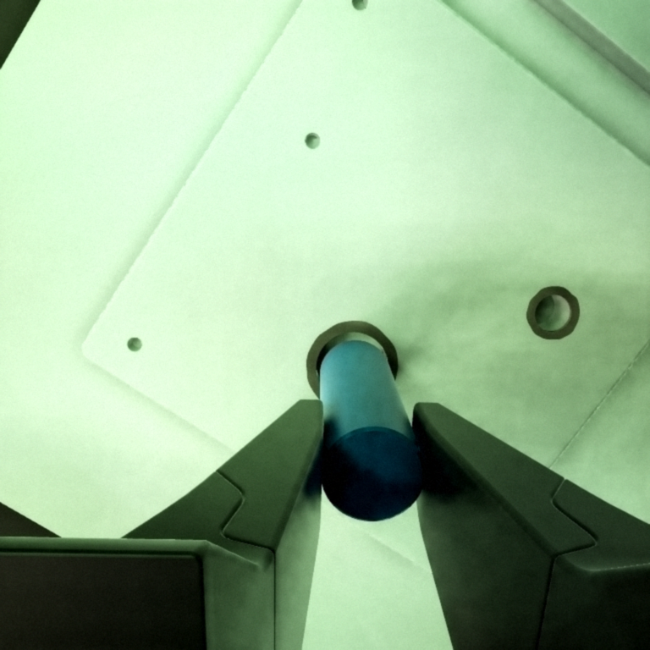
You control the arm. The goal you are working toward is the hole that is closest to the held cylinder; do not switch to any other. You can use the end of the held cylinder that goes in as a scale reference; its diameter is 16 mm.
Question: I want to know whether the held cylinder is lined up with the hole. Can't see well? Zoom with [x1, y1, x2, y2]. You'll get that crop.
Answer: [230, 300, 440, 510]
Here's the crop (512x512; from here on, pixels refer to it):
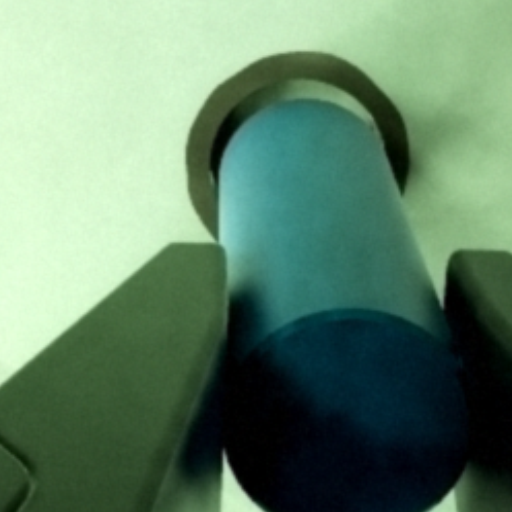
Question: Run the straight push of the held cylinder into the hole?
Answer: Not yet. Tilt the held cylinder's tail end 2.9 degrees right and 2.2 degrees closer to the camera, pivoting on its leading end. Then push it straight in.
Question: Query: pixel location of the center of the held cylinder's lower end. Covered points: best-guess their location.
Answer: (304, 178)
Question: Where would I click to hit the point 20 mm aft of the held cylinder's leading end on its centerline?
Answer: (318, 255)
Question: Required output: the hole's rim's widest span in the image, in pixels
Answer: 177
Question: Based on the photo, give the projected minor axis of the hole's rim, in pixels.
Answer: 169
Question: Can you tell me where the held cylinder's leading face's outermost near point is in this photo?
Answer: (276, 101)
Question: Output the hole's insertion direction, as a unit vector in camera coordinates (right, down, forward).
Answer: [-0.05, -0.19, 0.98]
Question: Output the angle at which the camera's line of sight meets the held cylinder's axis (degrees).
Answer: 18.6
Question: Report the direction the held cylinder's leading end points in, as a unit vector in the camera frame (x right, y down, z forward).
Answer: [-0.01, -0.24, 0.97]
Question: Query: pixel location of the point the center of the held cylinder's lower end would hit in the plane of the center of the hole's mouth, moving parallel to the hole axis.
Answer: (300, 167)
